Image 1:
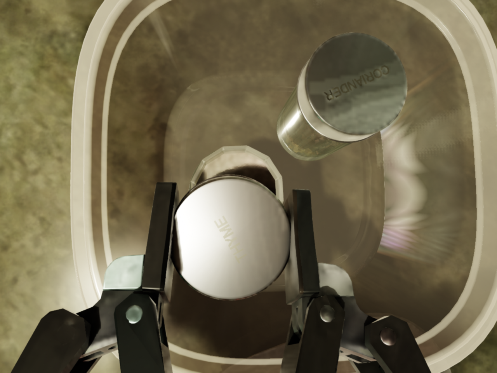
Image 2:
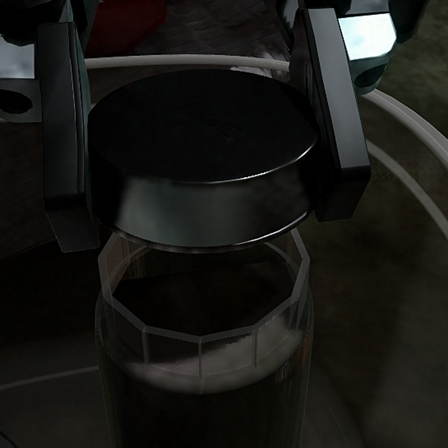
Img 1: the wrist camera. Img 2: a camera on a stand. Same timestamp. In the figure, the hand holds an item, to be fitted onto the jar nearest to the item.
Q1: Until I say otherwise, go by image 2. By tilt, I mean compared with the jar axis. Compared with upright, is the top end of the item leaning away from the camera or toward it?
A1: away

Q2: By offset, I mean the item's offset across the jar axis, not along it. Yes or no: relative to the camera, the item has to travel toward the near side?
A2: Yes

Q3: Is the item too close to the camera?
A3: No.

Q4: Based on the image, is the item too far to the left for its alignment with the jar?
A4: No
